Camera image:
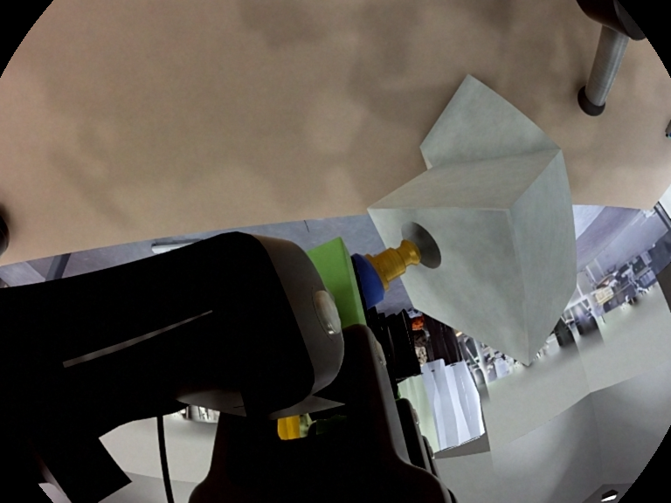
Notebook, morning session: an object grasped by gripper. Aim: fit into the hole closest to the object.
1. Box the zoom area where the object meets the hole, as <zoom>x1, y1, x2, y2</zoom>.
<zoom>330, 180, 470, 320</zoom>
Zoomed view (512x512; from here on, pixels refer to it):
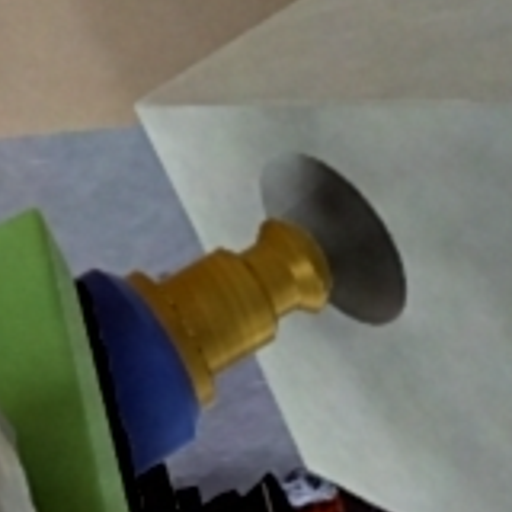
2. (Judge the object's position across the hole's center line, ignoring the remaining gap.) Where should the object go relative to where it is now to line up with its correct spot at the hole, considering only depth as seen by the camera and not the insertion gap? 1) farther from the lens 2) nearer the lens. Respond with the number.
1
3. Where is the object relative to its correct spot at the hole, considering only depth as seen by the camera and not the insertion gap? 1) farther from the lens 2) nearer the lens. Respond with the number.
2
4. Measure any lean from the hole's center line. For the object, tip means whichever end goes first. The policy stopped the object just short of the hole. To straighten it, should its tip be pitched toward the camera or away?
Its tip should be pitched away from the camera.
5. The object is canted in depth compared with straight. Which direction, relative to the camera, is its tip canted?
Toward the camera
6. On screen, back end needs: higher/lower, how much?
Lower, 6°
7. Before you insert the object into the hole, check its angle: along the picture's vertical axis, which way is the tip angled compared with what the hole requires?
Down
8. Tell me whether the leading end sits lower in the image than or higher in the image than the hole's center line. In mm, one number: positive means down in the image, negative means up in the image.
-0.1
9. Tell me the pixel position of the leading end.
[308, 256]
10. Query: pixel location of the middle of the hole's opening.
[330, 240]
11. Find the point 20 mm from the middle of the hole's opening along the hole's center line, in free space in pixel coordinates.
[174, 360]
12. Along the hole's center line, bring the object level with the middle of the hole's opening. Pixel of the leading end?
[337, 232]
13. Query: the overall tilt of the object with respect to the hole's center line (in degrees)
8°
